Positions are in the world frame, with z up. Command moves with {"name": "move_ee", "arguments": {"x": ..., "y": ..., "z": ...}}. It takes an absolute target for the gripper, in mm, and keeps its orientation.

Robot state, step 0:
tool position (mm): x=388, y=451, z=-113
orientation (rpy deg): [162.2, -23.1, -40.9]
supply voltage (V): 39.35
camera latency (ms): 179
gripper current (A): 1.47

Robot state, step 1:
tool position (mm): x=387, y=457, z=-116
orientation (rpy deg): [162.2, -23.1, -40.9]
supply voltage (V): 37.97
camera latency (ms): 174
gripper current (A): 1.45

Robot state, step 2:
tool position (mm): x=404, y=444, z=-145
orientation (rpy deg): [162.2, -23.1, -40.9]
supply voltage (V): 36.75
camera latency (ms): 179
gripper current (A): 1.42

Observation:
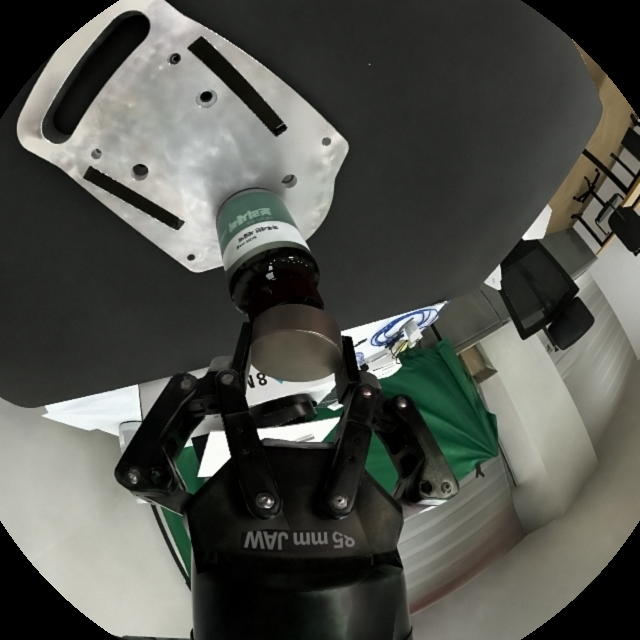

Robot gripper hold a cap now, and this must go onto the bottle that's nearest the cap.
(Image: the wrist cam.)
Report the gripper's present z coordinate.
-145

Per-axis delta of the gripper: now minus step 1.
x=17, y=-13, z=-29

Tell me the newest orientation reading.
[162.2, -23.1, -40.9]

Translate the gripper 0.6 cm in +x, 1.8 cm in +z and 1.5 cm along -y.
{"name": "move_ee", "arguments": {"x": 410, "y": 429, "z": -127}}
